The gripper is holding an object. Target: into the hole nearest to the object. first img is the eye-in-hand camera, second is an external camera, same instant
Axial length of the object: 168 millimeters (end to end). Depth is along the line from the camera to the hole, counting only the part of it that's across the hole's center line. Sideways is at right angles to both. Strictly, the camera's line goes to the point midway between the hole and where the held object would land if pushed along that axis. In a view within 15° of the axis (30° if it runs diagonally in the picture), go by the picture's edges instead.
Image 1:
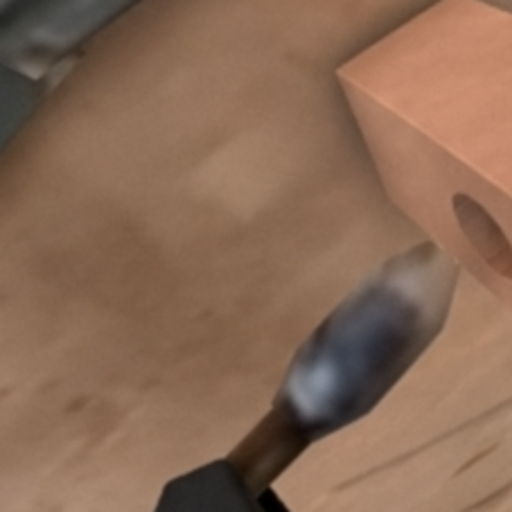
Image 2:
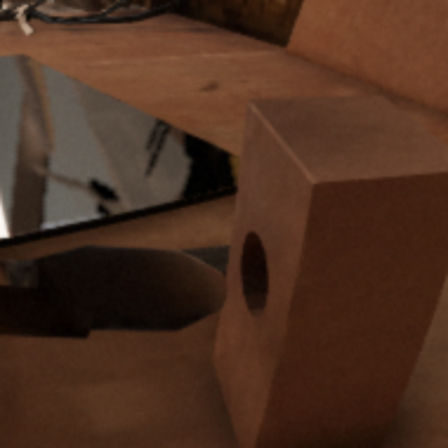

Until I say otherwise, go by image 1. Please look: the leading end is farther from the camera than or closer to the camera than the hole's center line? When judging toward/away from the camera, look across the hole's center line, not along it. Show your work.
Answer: Image 1: leading end at x=442, y=255, hole at x=484, y=236
Image 2: leading end at x=218, y=290, hole at x=253, y=274
Let g be the gap along the axis, d the offset away from image 1's camera, and s the offset downward in image 1
s ≈ -1.9 mm
In image 1 it looks 8.5 mm out along the axis: 0.95 g + 0.31 d = 8.5
In image 2 it looks 3.0 mm across the axis (down is positive): 0.96 d - 0.27 s = 3.0
Solving: g = 8.1 mm, d = 2.6 mm
Final answer: farther
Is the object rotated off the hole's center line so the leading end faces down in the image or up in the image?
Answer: up
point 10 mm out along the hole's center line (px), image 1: x=443, y=268
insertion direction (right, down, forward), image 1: [0.83, -0.55, 0.04]
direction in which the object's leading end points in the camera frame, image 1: [0.69, -0.72, 0.12]
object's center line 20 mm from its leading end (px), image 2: x=132, y=290
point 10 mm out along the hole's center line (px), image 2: x=210, y=278
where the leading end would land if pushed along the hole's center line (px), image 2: x=252, y=288
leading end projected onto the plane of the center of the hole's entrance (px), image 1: x=475, y=230
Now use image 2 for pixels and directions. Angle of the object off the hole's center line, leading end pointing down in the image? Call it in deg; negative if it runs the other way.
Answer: 4
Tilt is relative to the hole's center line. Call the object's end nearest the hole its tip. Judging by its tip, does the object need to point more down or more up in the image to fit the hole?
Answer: up
